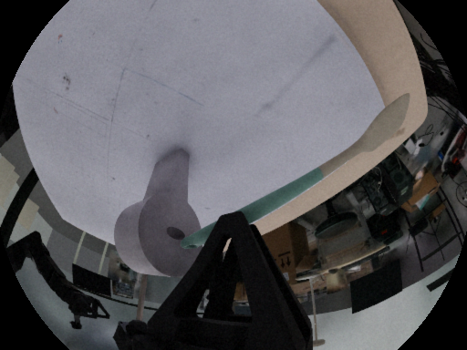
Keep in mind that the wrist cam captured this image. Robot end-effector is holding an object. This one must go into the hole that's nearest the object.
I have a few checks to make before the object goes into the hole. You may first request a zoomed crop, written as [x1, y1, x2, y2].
[150, 200, 250, 300]
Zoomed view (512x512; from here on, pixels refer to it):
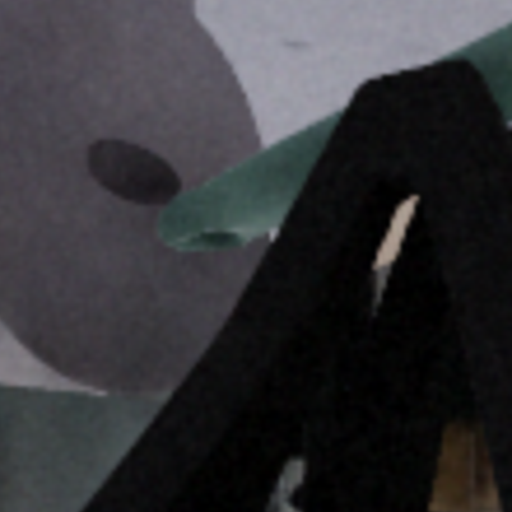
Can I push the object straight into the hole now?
Not yet. Swing the object's rear end 13 deg down in the image and 7 deg towards the camera, pivoting on its leading end. Shift the object 10.5 mm up in the image and 2.9 mm away from the camera. Then push it straight in.
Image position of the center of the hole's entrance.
[135, 173]
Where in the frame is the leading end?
[168, 238]
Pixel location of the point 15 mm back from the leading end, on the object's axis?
[246, 204]
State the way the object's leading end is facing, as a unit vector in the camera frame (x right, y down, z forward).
[-0.85, 0.50, 0.18]
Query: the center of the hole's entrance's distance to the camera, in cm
13.5 cm
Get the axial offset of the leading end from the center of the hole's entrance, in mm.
7.1 mm
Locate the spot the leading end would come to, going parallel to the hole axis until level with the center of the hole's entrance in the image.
[135, 242]
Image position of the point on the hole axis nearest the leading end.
[167, 167]
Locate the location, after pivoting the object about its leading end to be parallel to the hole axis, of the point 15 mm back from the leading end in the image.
[246, 228]
